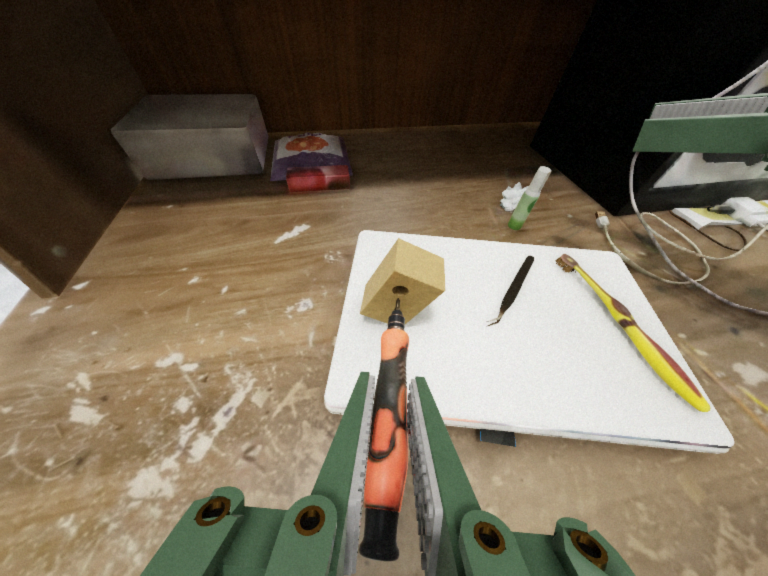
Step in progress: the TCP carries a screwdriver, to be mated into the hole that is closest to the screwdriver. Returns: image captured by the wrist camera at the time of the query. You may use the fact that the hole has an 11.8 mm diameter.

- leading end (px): [398, 298]
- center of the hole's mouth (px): [400, 290]
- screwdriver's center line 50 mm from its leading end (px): [393, 363]
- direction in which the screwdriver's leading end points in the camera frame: [0.10, -0.74, 0.67]
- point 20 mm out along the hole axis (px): [398, 314]
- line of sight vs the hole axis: 52.8°
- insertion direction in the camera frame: [0.11, -0.79, 0.61]
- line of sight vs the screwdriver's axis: 49.9°
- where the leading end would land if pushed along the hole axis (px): [398, 294]
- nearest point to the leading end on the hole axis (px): [400, 294]

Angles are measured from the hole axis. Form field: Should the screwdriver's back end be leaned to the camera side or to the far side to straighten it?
The back end should be leaned 4.6° to the far side.

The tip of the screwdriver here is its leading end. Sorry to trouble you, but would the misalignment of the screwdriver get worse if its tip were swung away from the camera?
Yes

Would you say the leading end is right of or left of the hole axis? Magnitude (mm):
left, 1.1 mm

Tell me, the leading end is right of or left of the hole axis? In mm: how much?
left, 1.1 mm

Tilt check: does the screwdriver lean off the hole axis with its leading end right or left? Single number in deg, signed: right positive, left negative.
-0.9

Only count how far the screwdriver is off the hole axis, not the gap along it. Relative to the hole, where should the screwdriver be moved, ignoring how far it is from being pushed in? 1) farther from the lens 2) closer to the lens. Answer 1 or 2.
2

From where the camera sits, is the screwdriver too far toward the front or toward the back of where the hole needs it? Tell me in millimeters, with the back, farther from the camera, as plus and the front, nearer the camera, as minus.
+4.3 mm
